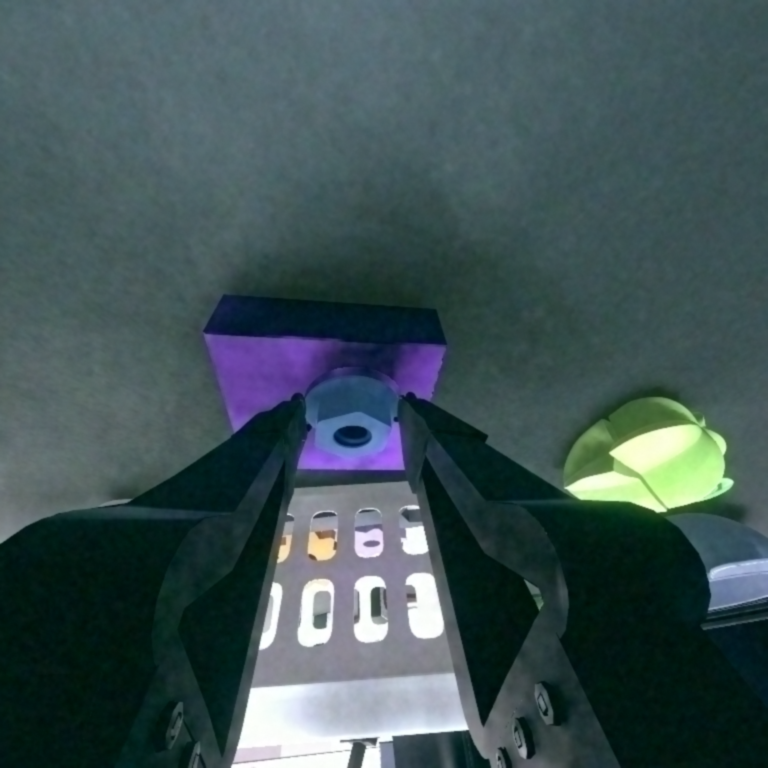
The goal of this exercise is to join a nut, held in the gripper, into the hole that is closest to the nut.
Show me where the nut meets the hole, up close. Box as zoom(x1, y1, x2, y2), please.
zoom(250, 270, 460, 480)
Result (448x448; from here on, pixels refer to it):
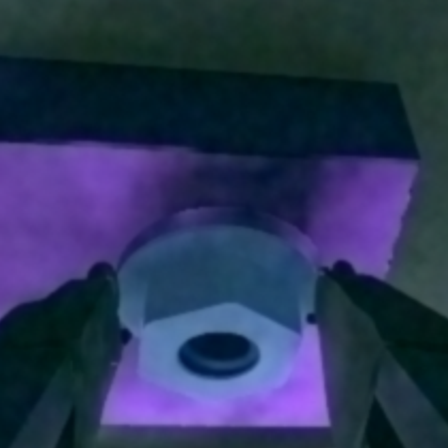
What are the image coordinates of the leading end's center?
(218, 294)
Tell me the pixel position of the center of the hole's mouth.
(222, 284)
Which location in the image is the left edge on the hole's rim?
(116, 284)
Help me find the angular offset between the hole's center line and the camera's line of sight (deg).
47°
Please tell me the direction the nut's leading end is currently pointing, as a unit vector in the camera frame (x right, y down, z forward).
[-0.06, -0.72, 0.69]
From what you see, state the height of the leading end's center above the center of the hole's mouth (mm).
10.5 mm
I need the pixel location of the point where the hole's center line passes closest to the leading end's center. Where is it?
(221, 328)
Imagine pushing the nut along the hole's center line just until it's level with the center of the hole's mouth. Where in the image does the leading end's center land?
(219, 250)
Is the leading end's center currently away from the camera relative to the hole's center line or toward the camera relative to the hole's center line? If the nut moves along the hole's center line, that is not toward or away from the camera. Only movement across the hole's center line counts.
toward
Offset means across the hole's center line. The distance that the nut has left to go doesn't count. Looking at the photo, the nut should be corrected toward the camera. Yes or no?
No
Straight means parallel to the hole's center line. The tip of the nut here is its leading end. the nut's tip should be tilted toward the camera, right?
no
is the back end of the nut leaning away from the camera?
yes
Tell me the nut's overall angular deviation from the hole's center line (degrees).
2°
